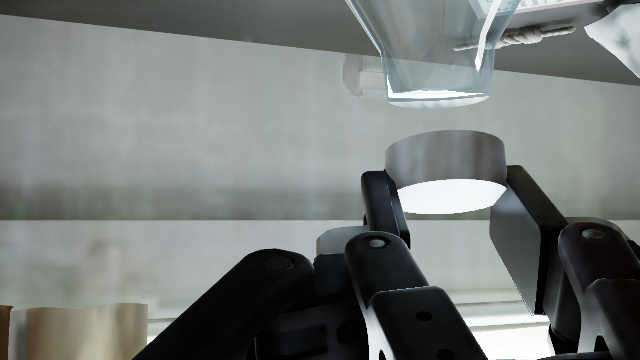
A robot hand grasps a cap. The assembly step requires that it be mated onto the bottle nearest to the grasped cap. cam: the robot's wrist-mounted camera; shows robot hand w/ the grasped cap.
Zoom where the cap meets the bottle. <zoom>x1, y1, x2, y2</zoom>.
<zoom>370, 30, 560, 220</zoom>
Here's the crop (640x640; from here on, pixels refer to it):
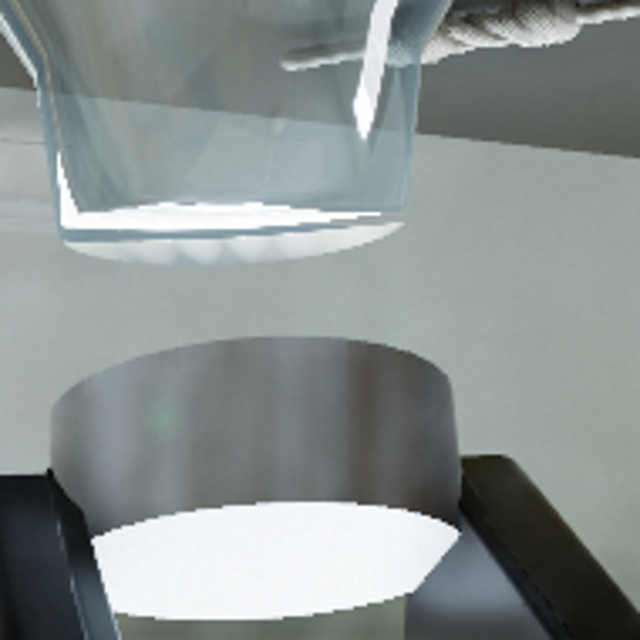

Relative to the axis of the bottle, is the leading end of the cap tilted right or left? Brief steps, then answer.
Leading end at (247, 411)
10 mm back along its center line: (257, 540)
If it were straight, that would be at (252, 545)
The difference has a component of 4.6 px right
At about 13.85 px/mm, that's 4.6 / 13.85 = 0.3 mm
Its rear end leans asin(0.3 / 10) = 2° that way, so its leading end points left
Answer: left

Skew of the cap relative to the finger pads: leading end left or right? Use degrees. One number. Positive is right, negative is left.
1

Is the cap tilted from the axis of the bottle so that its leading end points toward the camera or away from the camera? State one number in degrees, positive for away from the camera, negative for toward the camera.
11

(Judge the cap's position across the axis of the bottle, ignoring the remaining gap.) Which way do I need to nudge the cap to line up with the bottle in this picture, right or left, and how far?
Left, 0.6 mm

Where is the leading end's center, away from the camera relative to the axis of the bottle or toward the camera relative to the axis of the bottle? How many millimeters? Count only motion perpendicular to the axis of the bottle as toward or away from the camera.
away, 5.3 mm

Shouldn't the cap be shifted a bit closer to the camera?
Yes

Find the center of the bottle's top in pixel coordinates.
(231, 227)

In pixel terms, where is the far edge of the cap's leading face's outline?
(250, 474)

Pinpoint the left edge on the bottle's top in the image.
(56, 237)

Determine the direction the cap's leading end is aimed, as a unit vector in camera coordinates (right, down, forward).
[-0.01, -0.95, 0.31]

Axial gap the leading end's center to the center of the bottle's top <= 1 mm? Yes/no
no

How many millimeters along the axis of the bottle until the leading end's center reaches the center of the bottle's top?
12.8 mm

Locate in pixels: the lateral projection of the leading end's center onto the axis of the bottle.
(238, 401)

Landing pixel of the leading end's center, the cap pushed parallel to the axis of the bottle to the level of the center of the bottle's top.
(240, 243)
